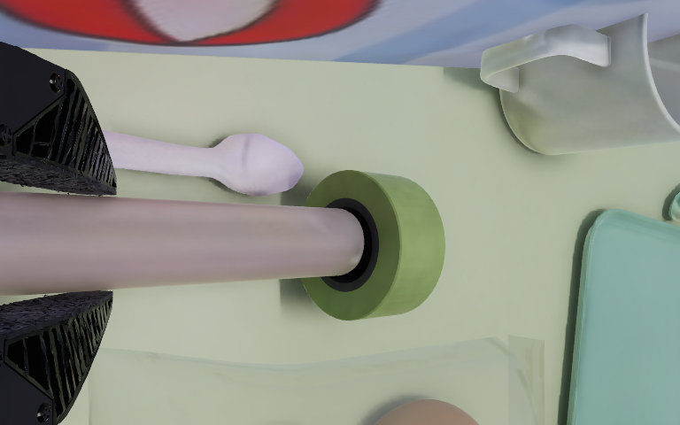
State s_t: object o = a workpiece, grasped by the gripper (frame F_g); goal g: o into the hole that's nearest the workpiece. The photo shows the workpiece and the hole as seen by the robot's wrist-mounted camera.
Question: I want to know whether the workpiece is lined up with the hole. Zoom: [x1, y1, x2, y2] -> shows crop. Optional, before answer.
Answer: [110, 50, 480, 420]
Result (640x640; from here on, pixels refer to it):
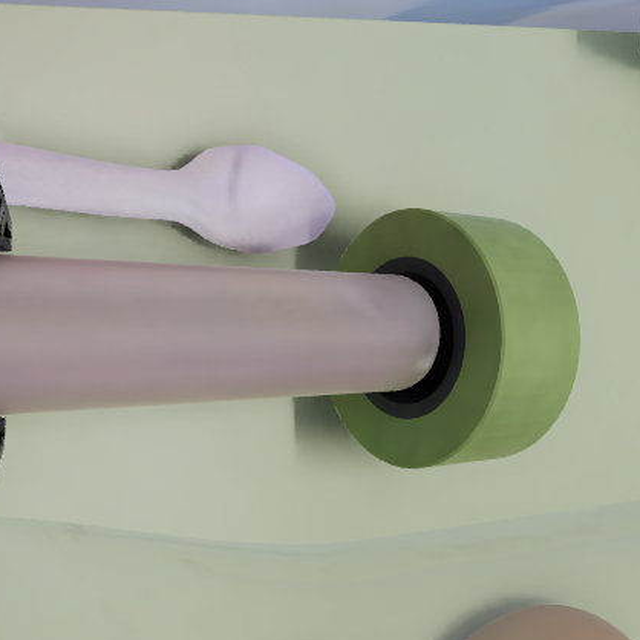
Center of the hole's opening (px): [403, 337]
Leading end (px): [400, 332]
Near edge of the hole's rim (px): [453, 337]
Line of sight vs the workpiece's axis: 44°
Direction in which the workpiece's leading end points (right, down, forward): [0.70, 0.03, 0.72]
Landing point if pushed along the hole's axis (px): [404, 332]
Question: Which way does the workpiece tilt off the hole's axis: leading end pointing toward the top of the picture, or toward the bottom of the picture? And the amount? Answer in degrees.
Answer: 0°
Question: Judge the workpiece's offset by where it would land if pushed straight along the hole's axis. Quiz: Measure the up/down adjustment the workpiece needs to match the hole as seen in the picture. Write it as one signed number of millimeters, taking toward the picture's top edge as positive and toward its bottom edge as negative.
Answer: -1 mm
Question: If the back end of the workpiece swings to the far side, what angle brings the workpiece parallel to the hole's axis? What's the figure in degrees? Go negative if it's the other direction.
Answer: 1
